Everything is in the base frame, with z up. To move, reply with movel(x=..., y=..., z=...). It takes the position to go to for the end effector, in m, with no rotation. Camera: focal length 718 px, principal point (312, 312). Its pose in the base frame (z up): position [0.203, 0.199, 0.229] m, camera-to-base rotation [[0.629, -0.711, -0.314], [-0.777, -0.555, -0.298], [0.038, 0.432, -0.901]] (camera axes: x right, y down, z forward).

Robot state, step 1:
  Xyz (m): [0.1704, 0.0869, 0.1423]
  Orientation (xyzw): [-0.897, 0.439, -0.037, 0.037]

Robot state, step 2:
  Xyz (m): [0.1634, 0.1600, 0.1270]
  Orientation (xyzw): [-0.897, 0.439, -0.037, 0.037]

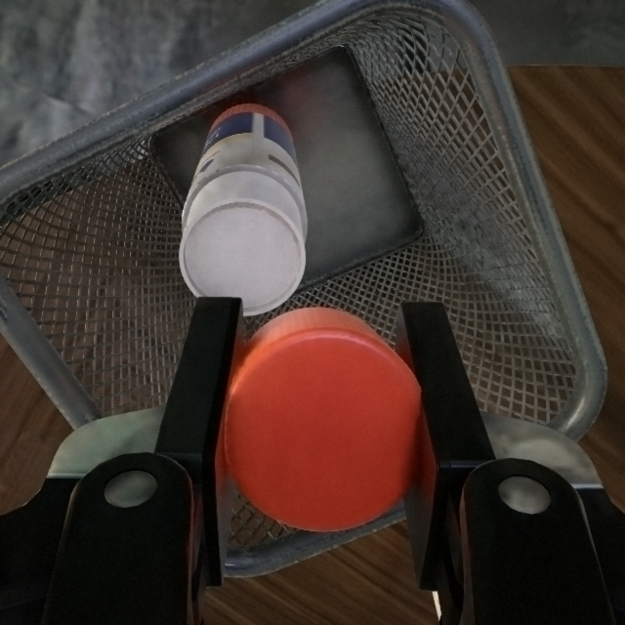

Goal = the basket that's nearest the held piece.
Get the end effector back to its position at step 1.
movel(x=0.1704, y=0.0869, z=0.1423)
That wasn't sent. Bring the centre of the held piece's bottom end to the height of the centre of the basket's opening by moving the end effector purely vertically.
movel(x=0.1634, y=0.1600, z=0.1068)
